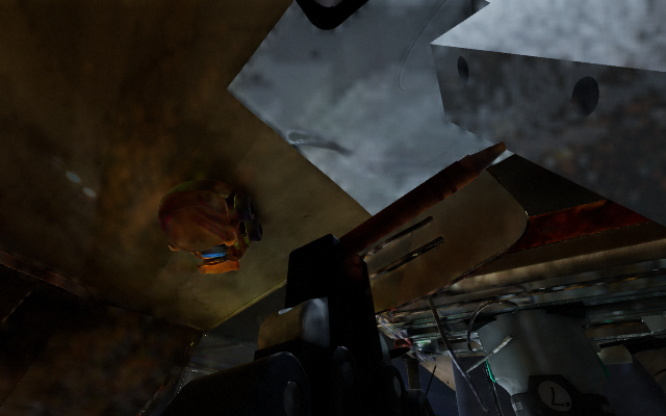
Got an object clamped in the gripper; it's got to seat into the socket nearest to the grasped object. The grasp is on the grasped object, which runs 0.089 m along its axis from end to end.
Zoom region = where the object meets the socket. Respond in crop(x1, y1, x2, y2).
crop(346, 0, 666, 320)
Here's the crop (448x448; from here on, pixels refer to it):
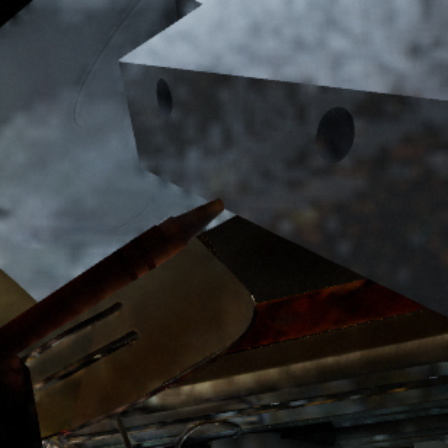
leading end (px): (221, 203)
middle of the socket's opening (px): (334, 136)
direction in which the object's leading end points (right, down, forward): [0.79, -0.56, -0.26]
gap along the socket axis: 28.6 mm
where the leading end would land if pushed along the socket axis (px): (335, 135)

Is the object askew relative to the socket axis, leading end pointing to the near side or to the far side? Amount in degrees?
11° to the near side

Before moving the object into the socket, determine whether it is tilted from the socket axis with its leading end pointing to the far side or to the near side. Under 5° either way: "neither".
near side

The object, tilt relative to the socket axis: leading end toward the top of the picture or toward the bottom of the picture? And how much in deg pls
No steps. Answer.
2° up

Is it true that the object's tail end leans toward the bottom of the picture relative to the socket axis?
yes

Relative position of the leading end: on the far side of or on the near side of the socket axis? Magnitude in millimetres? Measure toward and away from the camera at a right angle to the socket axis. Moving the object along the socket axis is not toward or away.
0.4 mm to the near side
